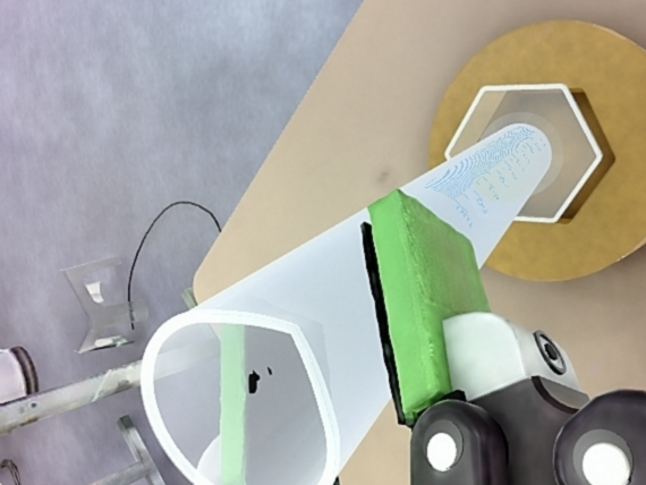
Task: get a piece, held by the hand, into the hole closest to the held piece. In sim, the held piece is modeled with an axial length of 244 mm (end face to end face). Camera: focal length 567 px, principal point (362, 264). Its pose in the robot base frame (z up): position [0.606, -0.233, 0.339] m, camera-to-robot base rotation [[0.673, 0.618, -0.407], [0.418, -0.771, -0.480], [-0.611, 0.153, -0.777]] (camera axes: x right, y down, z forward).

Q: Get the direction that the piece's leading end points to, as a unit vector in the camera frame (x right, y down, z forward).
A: [0.40, -0.32, 0.86]
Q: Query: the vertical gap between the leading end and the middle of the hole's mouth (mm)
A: 20
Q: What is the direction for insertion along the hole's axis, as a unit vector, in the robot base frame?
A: [0.00, 0.00, -1.00]
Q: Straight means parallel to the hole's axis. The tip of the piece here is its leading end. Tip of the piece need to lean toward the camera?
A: Yes
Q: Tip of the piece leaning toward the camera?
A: No
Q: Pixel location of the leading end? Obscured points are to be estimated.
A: (520, 154)
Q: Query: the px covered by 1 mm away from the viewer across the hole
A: 1.8
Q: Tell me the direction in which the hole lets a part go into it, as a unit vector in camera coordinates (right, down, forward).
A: [0.61, -0.15, 0.78]
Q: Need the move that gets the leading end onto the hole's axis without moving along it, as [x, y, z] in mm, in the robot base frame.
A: [1.7, -0.2, 0.0]
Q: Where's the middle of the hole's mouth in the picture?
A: (537, 156)
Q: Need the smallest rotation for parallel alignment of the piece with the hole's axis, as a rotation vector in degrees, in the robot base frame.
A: [0, -16, 0]
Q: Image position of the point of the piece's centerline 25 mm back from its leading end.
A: (511, 162)
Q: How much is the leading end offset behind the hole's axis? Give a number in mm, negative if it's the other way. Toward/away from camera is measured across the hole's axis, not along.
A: +1
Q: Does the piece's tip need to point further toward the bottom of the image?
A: Yes
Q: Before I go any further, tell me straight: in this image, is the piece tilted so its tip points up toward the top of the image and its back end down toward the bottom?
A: Yes
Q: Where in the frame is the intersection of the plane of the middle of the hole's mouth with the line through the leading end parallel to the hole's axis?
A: (535, 154)
